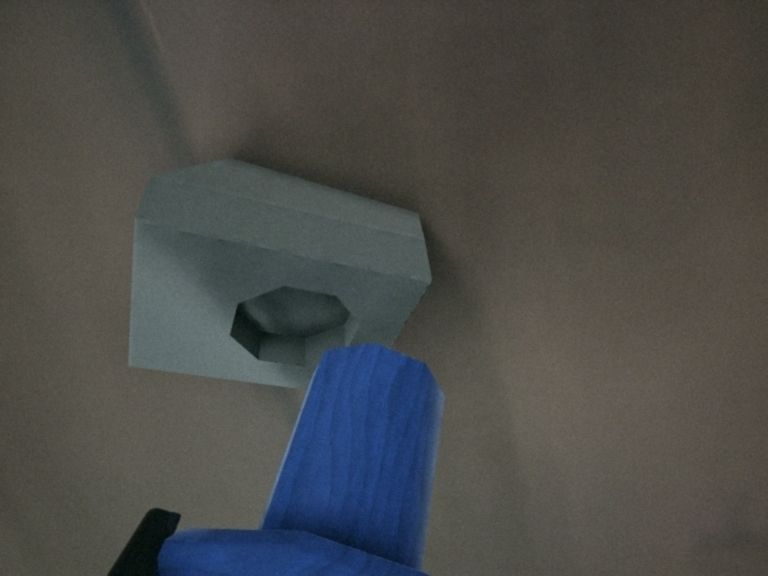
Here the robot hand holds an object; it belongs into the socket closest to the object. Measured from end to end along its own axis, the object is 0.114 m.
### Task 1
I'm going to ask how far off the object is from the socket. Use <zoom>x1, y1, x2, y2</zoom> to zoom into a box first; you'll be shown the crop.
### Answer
<zoom>90, 166, 500, 576</zoom>
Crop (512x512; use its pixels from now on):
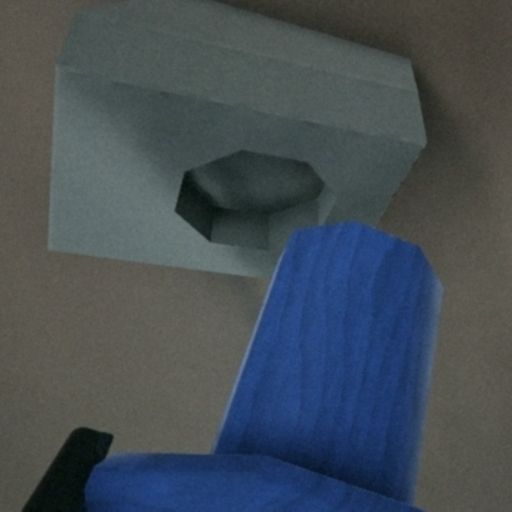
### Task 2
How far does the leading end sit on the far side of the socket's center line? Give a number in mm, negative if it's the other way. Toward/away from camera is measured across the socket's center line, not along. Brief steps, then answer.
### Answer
Leading end at x=358, y=274, socket at x=256, y=204
Gap along the axis ≈ 18.4 mm
Pushed straight in, it lands at x=353, y=207
Its miss has a component of 4.3 px farther from the camera
Scale that way ≈ 2.65 px/mm
Offset = 4.3 / 2.65 = 1.6 mm
So: 1.6
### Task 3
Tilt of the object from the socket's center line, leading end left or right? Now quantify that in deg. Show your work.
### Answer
Leading end at x=358, y=274
30 mm back along its center line: x=326, y=406
If it were straight, that would be at x=369, y=412
The difference has a component of 42.8 px left
At about 5.37 px/mm, that's 42.8 / 5.37 = 8.0 mm
Its back end leans asin(8.0 / 30) = 15° that way, so its leading end points right
So: 15° right
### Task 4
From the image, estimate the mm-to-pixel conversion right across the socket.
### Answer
4.4
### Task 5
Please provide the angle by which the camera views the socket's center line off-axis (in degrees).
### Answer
52
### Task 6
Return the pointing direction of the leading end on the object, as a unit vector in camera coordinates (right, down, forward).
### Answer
[0.19, -0.69, 0.70]
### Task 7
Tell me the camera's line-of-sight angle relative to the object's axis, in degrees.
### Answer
56
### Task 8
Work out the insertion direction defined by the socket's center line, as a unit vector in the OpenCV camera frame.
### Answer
[-0.07, -0.73, 0.67]
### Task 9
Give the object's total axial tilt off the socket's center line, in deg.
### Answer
15
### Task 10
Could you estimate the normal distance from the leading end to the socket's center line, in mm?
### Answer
22.8
